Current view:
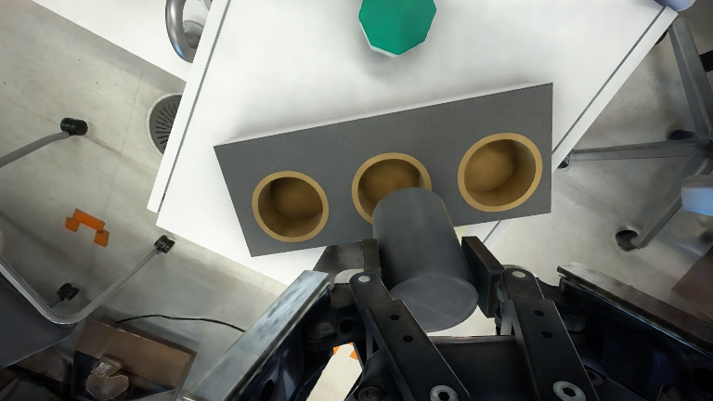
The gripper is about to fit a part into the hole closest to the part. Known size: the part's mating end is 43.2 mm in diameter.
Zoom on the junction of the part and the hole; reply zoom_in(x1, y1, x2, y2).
zoom_in(280, 90, 550, 360)
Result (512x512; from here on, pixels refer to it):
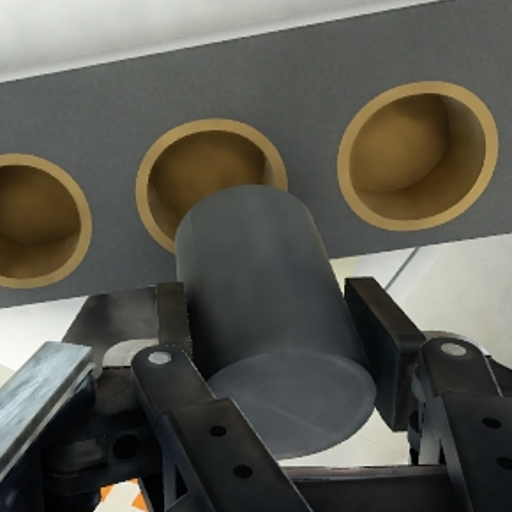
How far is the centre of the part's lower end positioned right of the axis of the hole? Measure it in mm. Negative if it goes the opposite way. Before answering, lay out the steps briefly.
Leading end at (244, 239), hole at (211, 192)
Gap along the axis ≈ 25.5 mm
Pushed straight in, it lands at (236, 209)
Its miss has a component of 21.7 px right
Scale that way ≈ 2.94 px/mm
Offset = 21.7 / 2.94 = 7.4 mm
Answer: 7.4
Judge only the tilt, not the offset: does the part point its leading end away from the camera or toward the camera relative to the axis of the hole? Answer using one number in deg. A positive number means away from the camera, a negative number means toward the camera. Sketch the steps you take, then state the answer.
If it were straight, the part would be seen about 25° from end-on
It's seen about 41° from end-on
Its back end leans 41 - 25 = 16° away from the camera, so its leading end points toward the camera
Answer: -16
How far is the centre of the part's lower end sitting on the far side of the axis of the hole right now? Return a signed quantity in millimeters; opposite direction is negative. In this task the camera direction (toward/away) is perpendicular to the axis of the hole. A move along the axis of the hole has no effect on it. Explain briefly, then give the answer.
Leading end at (244, 239), hole at (211, 192)
Gap along the axis ≈ 25.5 mm
Pushed straight in, it lands at (236, 209)
Its miss has a component of 21.1 px away from the camera
Scale that way ≈ 2.72 px/mm
Offset = 21.1 / 2.72 = 7.8 mm
Answer: 7.8
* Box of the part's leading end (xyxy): [174, 182, 314, 289]
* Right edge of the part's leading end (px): (314, 226)
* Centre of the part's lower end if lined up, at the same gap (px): (215, 221)
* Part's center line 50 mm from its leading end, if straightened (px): (265, 325)
